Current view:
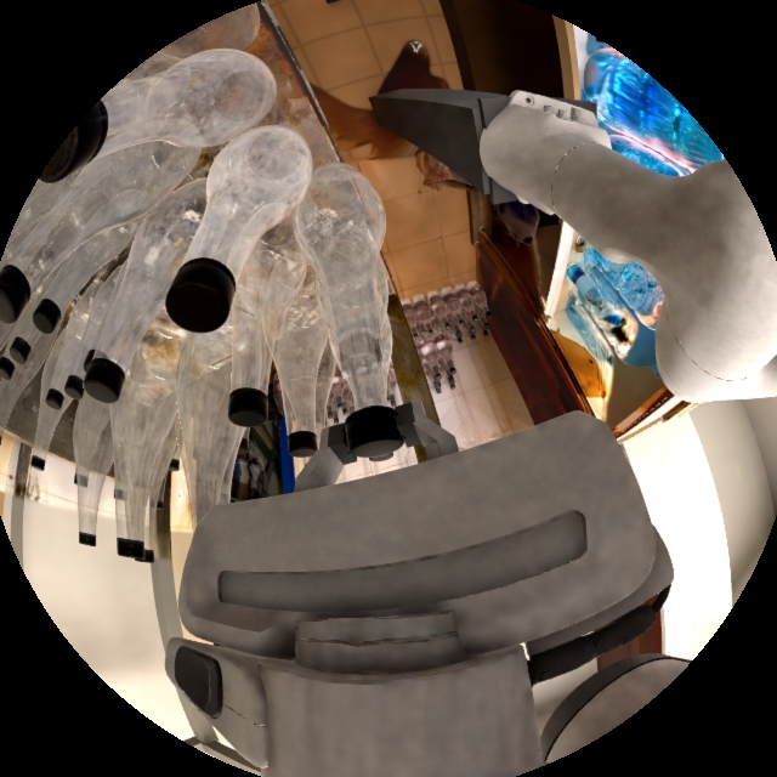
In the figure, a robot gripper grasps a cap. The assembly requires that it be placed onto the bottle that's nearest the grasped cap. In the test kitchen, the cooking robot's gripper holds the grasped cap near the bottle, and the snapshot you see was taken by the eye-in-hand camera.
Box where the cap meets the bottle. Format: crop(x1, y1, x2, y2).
crop(320, 340, 460, 480)
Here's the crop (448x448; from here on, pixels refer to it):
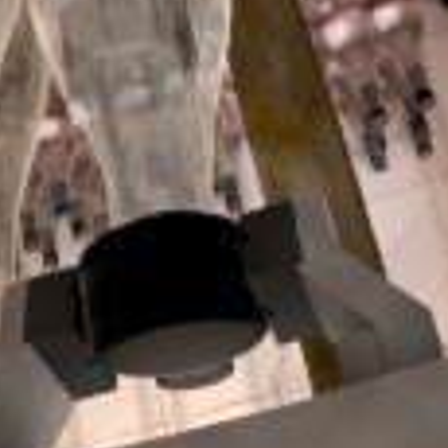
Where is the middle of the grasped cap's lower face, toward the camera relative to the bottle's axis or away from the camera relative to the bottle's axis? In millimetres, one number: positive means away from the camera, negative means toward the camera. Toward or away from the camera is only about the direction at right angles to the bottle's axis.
12
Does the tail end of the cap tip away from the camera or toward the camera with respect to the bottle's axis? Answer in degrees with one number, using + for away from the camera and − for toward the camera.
0
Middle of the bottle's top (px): (132, 79)
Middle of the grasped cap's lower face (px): (164, 253)
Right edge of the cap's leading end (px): (250, 237)
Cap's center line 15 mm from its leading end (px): (179, 335)
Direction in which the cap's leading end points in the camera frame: [-0.19, -0.85, 0.50]
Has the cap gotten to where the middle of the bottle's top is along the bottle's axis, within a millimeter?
No
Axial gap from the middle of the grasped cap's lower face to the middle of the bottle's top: 28 mm
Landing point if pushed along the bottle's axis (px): (139, 116)
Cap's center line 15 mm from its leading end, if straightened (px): (179, 335)
